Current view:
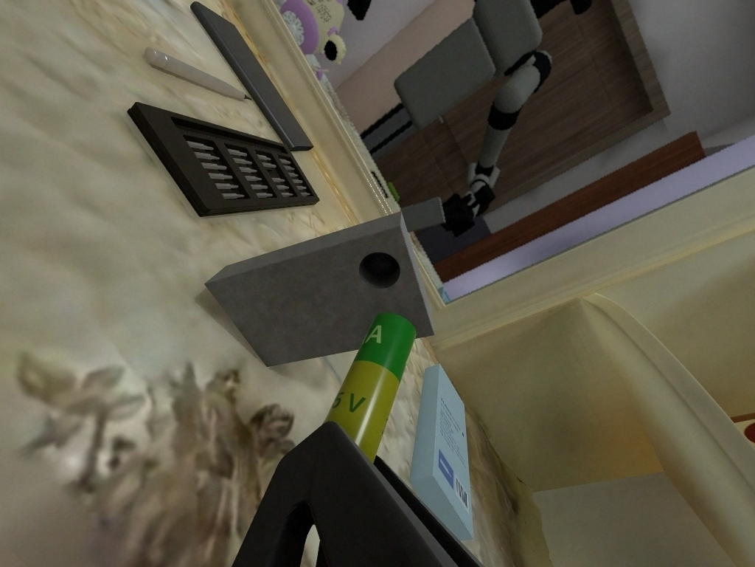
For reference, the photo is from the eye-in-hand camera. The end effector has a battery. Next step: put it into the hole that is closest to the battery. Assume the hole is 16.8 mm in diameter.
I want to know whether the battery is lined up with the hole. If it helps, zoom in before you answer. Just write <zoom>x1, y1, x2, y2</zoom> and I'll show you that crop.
<zoom>290, 250, 570, 530</zoom>
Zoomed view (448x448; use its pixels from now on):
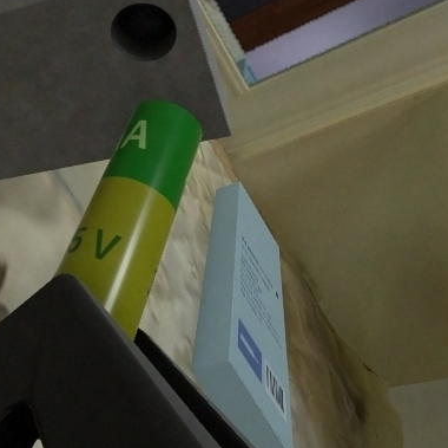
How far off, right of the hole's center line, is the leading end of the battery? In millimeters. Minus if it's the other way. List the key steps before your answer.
Leading end at [169, 119], hole at [143, 33]
Gap along the axis ≈ 29.8 mm
Pushed straight in, it lands at [173, 43]
Its miss has a component of 31.6 px right
Scale that way ≈ 3.93 px/mm
Offset = 31.6 / 3.93 = 8.0 mm
=> 8.0
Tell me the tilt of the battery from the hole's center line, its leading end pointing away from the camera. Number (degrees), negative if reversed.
-14
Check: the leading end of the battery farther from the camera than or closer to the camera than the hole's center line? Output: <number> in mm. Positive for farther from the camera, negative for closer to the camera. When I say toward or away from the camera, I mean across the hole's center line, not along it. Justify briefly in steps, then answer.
Leading end at [169, 119], hole at [143, 33]
Gap along the axis ≈ 29.8 mm
Pushed straight in, it lands at [173, 43]
Its miss has a component of 6.6 px farther from the camera
Scale that way ≈ 3.44 px/mm
Offset = 6.6 / 3.44 = 1.9 mm
=> 1.9
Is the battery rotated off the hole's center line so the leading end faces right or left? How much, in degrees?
14° right
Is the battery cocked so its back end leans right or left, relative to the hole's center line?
Left
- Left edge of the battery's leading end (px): [136, 108]
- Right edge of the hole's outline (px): [176, 37]
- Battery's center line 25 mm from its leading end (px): [120, 238]
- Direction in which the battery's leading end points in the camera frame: [0.36, -0.66, 0.67]
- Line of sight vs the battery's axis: 54°
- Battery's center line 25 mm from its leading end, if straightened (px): [163, 228]
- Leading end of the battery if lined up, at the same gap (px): [129, 106]
